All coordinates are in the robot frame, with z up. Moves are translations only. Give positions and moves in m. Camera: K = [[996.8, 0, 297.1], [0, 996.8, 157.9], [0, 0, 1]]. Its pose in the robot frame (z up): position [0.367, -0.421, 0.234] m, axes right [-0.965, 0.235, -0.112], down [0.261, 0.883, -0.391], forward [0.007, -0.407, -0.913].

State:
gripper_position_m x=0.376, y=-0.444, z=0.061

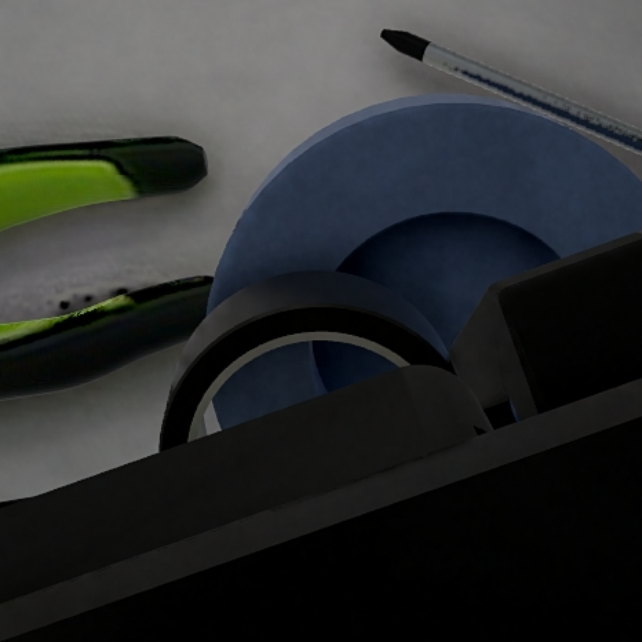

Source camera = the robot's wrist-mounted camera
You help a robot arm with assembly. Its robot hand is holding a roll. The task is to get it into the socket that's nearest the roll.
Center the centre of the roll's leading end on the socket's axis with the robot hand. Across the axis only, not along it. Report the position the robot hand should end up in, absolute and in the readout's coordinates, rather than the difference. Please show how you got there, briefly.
Now at x=0.376, y=-0.444, z=0.061
Move by x=-0.026, y=0.000, z=0.003
x: 0.376 - 0.026 = 0.350
y: -0.444 + 0.000 = -0.444
z: 0.061 + 0.003 = 0.064
Answer: x=0.350, y=-0.444, z=0.064
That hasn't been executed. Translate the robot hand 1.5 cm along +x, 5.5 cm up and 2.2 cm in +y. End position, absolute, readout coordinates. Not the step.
x=0.391, y=-0.422, z=0.116
